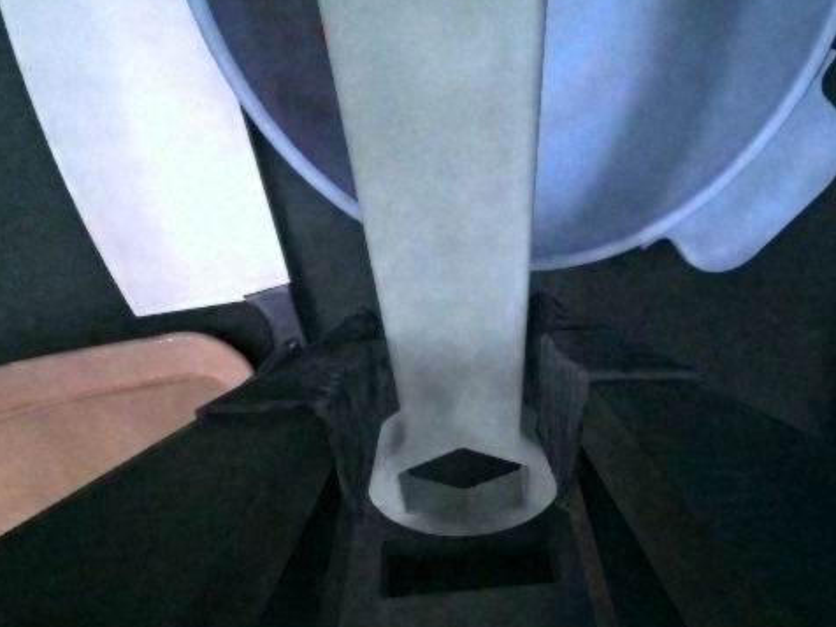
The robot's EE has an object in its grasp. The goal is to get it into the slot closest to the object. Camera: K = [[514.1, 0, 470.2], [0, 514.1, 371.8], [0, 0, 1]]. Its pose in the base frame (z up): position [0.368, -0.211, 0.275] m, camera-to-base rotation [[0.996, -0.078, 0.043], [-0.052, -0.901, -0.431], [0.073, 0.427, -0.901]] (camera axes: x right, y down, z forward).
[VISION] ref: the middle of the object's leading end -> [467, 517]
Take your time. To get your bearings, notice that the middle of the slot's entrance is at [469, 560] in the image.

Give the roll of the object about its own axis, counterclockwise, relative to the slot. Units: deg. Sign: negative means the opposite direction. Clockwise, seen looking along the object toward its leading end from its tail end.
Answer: -2.4
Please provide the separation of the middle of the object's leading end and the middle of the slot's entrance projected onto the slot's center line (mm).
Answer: 3.5 mm
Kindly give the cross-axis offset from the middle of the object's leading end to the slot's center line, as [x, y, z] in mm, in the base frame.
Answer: [-0.3, -2.8, 7.9]
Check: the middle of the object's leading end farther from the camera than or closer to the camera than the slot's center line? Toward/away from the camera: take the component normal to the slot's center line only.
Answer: farther
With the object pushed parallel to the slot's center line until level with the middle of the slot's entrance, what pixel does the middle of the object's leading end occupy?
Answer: [468, 525]
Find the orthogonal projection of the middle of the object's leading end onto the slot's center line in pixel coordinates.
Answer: [469, 553]
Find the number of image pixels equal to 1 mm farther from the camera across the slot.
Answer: 4.4
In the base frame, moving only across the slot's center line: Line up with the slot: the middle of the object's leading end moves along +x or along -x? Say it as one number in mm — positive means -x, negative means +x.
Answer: 0.3
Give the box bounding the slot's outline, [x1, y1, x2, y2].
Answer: [379, 525, 563, 599]
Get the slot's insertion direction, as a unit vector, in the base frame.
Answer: [0.00, -0.94, -0.34]
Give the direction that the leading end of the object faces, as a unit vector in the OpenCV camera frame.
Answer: [0.03, 0.70, 0.71]
